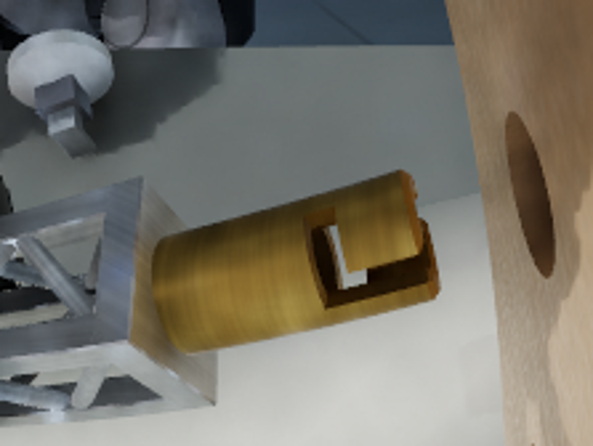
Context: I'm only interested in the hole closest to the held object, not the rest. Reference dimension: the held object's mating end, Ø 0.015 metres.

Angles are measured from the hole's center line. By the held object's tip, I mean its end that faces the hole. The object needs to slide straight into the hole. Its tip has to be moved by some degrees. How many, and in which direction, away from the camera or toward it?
7 degrees, away from the camera.
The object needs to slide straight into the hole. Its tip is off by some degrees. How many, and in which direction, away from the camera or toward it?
7 degrees, toward the camera.
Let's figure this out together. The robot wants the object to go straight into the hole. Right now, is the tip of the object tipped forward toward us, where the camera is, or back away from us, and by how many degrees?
Forward toward us, 7 degrees.
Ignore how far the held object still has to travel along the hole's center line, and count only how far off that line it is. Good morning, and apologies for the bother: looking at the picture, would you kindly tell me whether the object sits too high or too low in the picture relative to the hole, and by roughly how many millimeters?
Too low, by 1.1 mm
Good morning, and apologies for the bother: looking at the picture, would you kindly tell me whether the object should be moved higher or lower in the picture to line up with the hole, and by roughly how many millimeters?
Higher, by 1.1 mm
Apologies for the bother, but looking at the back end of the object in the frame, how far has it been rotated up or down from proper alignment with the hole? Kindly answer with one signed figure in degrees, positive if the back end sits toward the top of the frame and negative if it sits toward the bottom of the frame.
-3°
